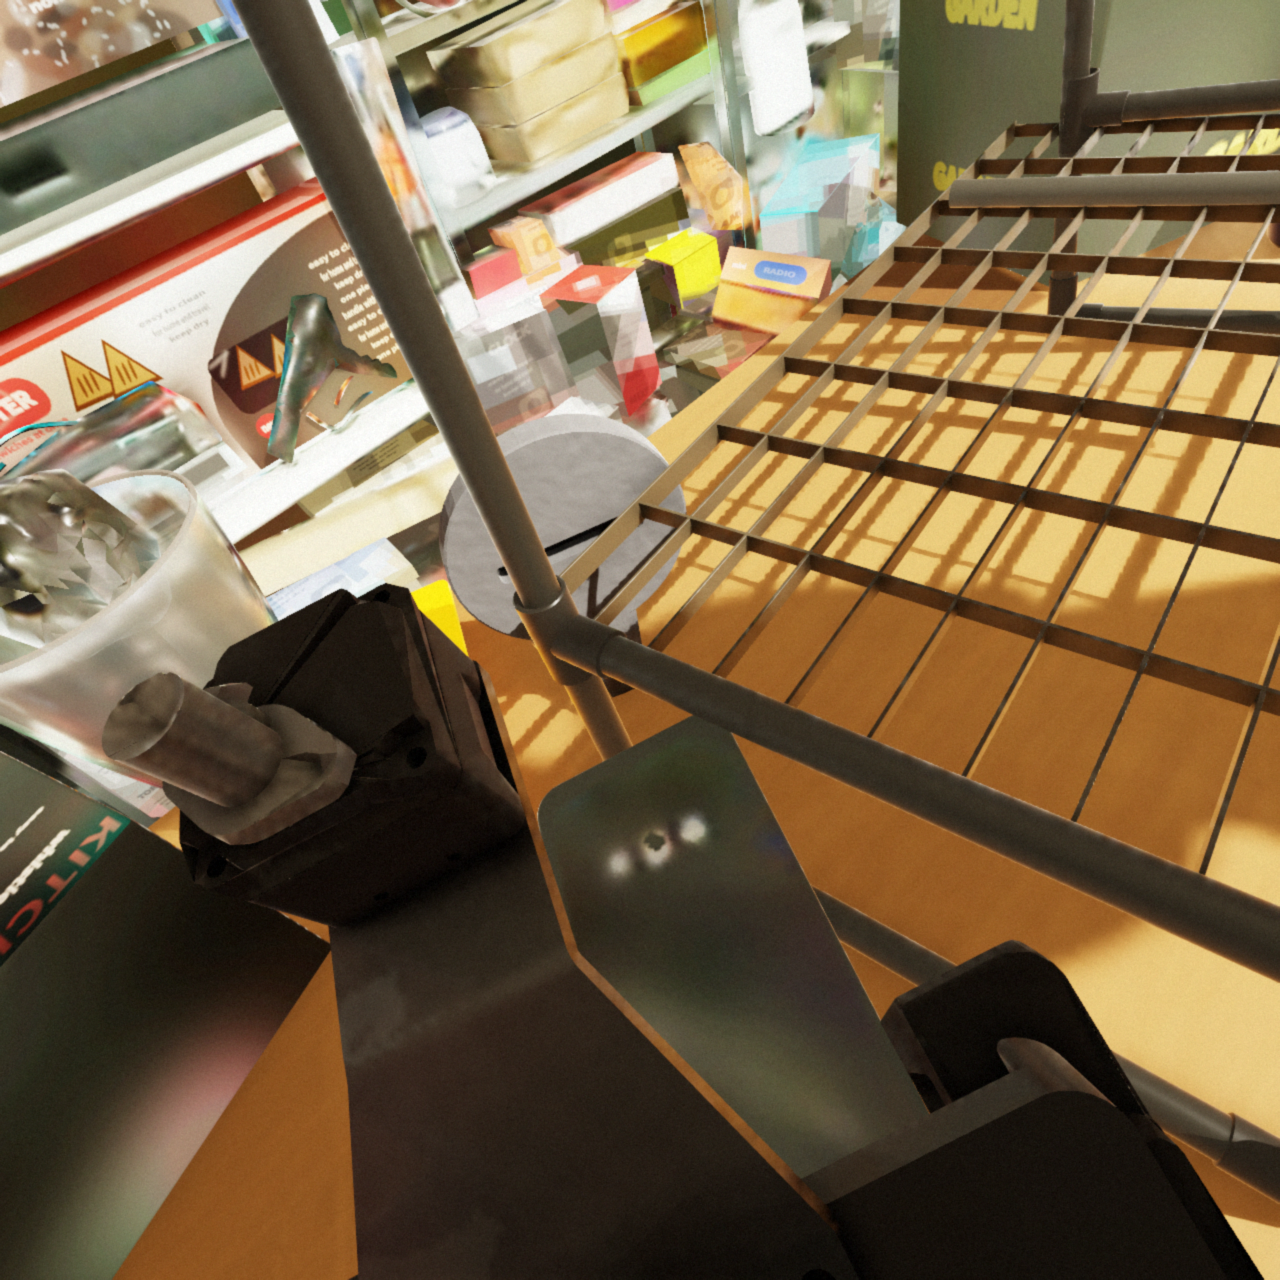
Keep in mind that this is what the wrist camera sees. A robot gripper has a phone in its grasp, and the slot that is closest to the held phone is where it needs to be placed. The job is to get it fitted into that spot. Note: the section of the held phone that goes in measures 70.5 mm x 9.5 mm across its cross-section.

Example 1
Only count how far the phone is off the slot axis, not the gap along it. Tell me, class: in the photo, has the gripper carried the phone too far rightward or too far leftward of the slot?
It has carried it too far leftward.
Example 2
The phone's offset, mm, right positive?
-14.8 mm
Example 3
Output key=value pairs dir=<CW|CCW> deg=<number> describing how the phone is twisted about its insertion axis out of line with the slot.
dir=CCW deg=8
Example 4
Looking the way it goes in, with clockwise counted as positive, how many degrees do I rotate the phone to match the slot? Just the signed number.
+8
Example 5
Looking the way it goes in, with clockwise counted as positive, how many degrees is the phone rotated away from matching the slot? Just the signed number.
-8
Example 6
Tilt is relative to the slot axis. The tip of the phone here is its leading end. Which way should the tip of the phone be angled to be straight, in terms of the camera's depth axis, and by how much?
Toward the camera, 8°
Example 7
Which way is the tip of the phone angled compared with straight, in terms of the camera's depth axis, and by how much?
Away from the camera, 8°
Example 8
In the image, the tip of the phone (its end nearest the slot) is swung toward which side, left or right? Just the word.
right
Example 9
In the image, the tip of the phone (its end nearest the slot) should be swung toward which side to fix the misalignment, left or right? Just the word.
left
